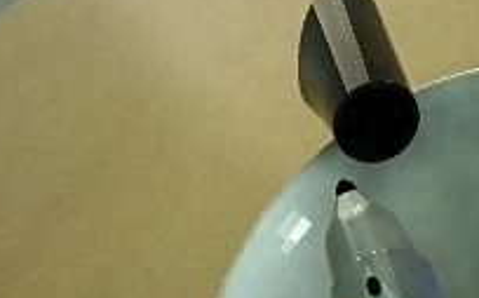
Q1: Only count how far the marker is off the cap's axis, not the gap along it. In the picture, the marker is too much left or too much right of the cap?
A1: Too much left
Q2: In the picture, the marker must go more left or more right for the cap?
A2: More right
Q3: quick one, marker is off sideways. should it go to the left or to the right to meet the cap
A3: to the right
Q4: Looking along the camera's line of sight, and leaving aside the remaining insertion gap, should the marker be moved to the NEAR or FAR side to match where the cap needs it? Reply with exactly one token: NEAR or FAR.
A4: FAR
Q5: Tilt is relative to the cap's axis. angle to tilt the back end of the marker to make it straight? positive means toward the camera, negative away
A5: +4°
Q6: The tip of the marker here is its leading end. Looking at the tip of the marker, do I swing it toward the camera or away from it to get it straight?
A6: Away
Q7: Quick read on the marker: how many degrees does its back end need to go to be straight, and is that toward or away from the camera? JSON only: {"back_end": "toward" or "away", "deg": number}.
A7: {"back_end": "toward", "deg": 4}
